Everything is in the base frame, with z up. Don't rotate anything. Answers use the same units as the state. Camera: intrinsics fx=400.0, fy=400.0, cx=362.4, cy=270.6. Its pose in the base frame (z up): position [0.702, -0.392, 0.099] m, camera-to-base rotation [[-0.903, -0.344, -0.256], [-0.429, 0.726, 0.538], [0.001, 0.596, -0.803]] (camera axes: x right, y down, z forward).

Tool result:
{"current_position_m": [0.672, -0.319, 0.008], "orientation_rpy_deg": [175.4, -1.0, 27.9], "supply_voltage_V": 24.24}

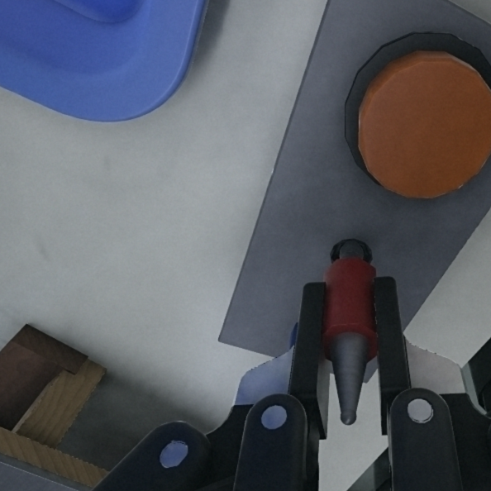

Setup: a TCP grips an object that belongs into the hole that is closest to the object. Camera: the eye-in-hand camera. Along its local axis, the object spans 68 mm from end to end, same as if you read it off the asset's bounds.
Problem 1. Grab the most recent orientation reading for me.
[175.4, -1.0, 27.9]
